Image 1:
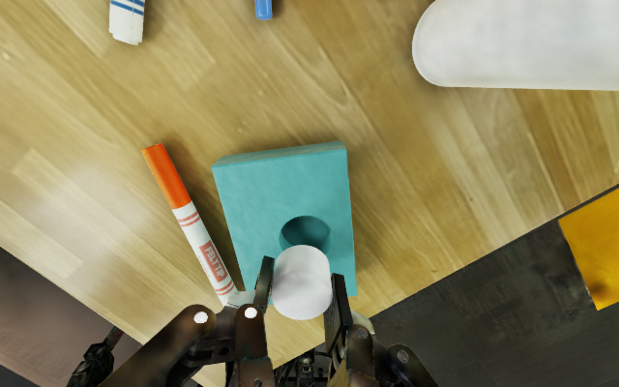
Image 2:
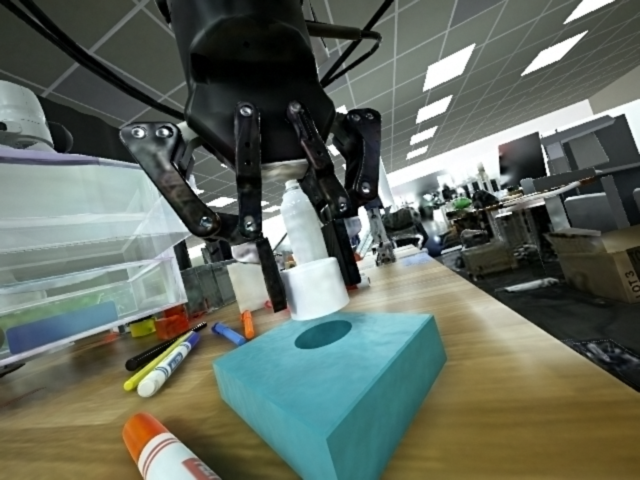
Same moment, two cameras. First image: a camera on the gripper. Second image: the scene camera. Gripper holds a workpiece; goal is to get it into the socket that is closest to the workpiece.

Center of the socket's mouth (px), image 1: [305, 239]
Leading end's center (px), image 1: [302, 267]
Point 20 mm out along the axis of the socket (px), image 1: [305, 257]
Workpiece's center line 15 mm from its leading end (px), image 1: [302, 284]
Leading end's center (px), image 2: [320, 308]
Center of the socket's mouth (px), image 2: [323, 333]
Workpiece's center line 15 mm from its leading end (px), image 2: [313, 282]
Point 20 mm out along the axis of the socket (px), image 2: [313, 301]
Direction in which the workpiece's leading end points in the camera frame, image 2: [0.28, 0.96, -0.05]
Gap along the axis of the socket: 17 mm
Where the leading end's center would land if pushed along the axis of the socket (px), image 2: [329, 337]
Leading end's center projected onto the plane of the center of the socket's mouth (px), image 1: [302, 251]
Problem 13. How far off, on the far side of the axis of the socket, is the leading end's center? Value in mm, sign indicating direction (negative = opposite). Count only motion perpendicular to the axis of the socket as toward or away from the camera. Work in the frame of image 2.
-10
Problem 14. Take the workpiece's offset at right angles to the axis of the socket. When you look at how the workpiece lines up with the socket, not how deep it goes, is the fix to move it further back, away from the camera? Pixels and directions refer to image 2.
Yes
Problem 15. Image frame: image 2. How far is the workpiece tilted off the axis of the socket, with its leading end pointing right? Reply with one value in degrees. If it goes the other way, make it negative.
-1
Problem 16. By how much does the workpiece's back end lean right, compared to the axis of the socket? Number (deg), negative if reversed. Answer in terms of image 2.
1
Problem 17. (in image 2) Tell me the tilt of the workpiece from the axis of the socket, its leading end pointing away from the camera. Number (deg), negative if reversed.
0
